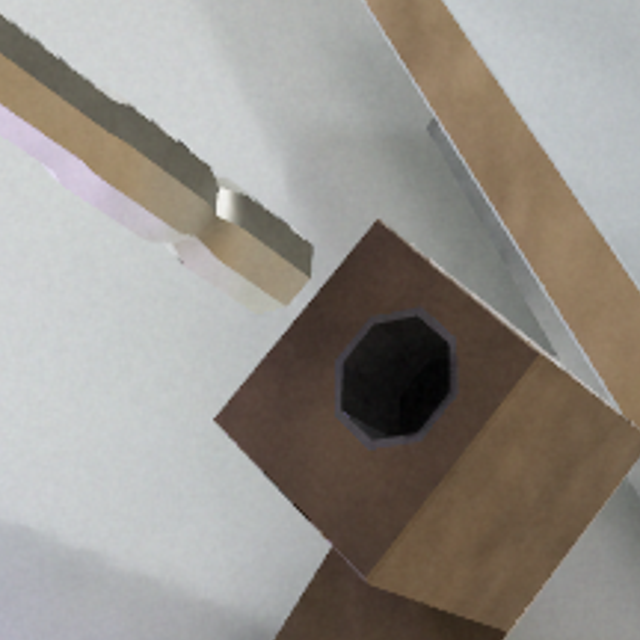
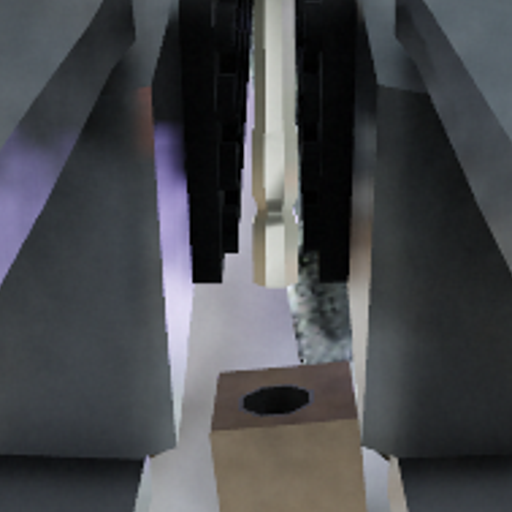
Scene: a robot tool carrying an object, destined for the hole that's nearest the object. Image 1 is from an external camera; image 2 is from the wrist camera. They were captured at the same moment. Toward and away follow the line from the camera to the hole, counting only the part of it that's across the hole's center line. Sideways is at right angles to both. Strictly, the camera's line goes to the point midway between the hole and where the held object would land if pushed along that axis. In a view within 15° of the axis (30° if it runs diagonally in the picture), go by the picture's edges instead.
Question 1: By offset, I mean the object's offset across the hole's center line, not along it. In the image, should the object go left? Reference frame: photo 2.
Yes
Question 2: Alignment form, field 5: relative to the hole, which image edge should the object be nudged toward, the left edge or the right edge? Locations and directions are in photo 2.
Left edge
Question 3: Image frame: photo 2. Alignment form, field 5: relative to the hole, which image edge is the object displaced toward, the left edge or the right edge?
Right edge
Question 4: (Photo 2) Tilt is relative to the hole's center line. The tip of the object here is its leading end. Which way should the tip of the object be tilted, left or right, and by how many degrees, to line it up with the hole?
Right, 5 degrees
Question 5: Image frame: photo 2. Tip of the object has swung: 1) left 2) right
1
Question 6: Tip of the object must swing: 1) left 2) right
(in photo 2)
2
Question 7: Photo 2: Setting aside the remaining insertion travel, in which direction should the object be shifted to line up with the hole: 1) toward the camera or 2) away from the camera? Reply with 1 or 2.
2
